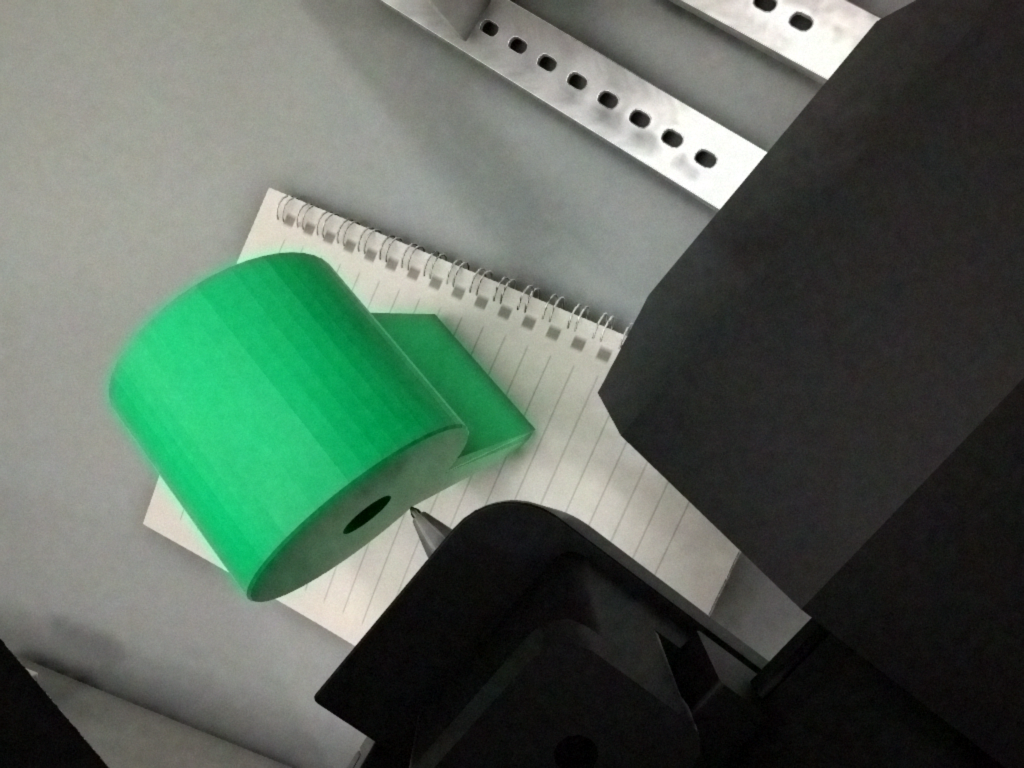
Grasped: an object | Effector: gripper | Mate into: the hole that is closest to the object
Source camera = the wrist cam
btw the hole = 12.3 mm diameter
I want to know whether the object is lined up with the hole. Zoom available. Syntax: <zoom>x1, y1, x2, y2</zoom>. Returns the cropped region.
<zoom>260, 370, 470, 580</zoom>
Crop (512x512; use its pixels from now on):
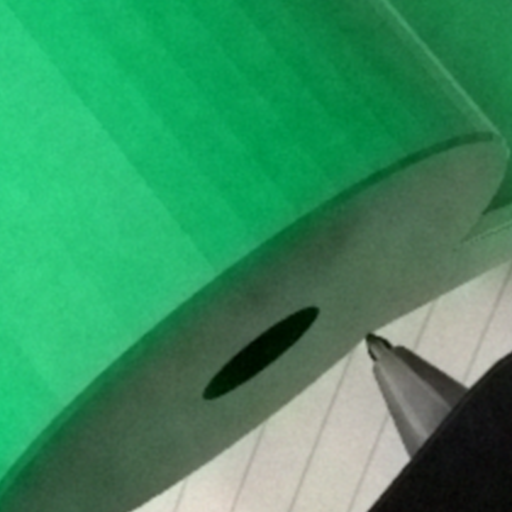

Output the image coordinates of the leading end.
(368, 335)

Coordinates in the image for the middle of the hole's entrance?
(261, 353)

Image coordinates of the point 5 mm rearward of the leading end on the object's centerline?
(402, 376)

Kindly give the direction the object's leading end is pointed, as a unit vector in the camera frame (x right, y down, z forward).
[-0.65, -0.62, 0.44]

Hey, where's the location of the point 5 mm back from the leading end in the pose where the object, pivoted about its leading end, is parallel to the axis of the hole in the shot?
(403, 380)

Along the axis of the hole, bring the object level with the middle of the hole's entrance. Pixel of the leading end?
(335, 294)

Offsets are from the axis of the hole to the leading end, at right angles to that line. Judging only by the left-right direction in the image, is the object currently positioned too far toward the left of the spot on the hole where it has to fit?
No

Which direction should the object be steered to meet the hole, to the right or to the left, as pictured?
It should be steered to the left.

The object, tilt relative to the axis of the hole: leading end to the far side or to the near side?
Far side

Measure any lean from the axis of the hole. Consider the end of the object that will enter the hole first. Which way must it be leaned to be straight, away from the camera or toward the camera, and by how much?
Toward the camera, 15°

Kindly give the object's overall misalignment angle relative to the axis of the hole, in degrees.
15°
